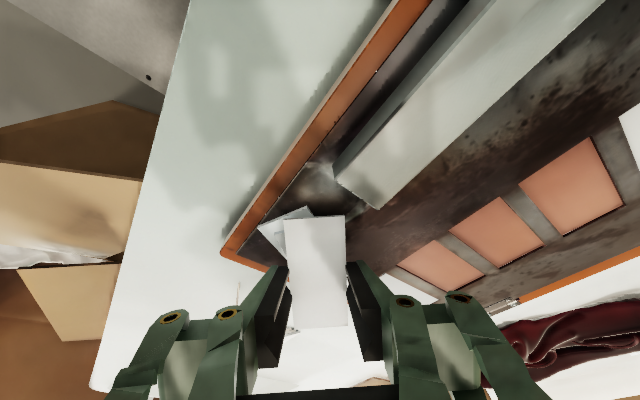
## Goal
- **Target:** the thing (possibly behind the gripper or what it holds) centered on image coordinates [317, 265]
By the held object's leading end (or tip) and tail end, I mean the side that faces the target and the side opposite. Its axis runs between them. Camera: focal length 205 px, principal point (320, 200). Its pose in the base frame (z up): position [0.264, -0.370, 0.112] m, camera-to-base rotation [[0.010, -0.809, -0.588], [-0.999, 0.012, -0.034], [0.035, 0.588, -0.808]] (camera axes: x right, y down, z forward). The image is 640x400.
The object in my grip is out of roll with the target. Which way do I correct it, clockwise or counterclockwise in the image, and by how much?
Counterclockwise, by 12°.
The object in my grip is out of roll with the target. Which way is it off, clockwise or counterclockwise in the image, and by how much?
Clockwise, by 12°.
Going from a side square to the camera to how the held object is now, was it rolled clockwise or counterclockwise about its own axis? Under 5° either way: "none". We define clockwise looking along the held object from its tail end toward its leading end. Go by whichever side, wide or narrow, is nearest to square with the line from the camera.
none
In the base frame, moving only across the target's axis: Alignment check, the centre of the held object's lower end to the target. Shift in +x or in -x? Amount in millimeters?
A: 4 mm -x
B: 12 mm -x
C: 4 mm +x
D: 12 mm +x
B
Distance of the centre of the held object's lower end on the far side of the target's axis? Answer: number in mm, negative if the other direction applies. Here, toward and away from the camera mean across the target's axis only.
-12
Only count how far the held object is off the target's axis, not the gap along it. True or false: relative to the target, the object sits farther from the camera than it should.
False
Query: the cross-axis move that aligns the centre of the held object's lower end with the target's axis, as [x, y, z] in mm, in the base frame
[-12.4, 0.1, 0.0]
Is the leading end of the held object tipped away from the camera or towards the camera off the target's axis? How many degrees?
23° away
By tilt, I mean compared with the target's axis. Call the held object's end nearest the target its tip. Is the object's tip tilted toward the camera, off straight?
No.
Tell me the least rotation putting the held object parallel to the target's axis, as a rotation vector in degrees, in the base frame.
[0, -23, 0]
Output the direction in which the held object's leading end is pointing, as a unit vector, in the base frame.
[-0.39, -0.01, -0.92]
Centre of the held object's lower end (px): (317, 274)
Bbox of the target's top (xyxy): [273, 222, 350, 296]
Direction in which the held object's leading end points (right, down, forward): [-0.03, -0.22, 0.97]
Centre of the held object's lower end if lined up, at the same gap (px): (317, 285)
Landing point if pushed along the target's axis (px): (317, 253)
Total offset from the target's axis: 12 mm
